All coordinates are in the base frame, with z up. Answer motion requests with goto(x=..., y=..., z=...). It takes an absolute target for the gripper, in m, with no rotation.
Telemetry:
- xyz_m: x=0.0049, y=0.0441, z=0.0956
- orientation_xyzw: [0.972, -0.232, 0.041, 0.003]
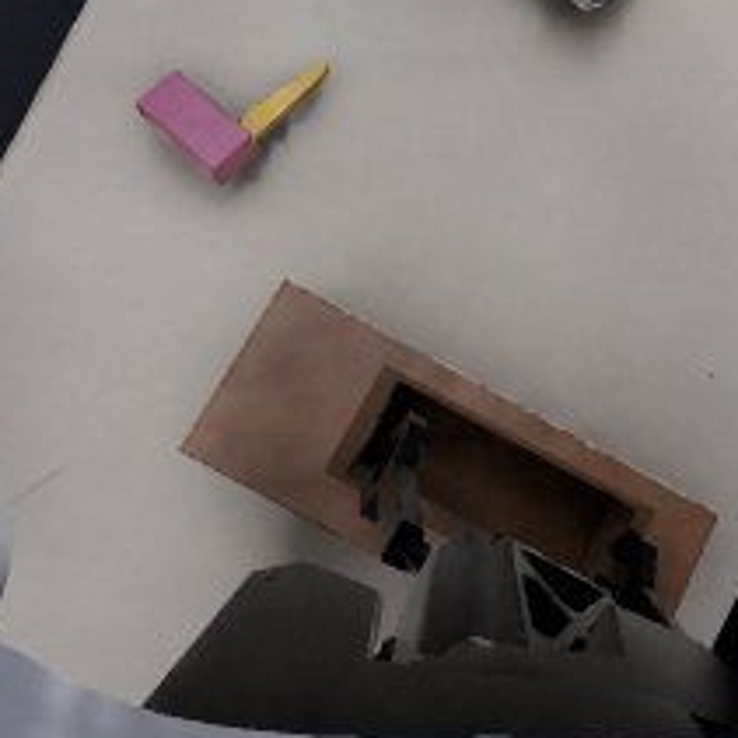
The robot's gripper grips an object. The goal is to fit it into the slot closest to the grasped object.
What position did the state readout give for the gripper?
x=0.0049, y=0.0441, z=0.0956
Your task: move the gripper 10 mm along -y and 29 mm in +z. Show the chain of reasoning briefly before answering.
Now at x=0.0049, y=0.0441, z=0.0956
Move by x=0.0000, y=-0.0100, z=0.0290
x: 0.0049 + 0.0000 = 0.0049
y: 0.0441 - 0.0100 = 0.0341
z: 0.0956 + 0.0290 = 0.1246
So: goto(x=0.0049, y=0.0341, z=0.1246)
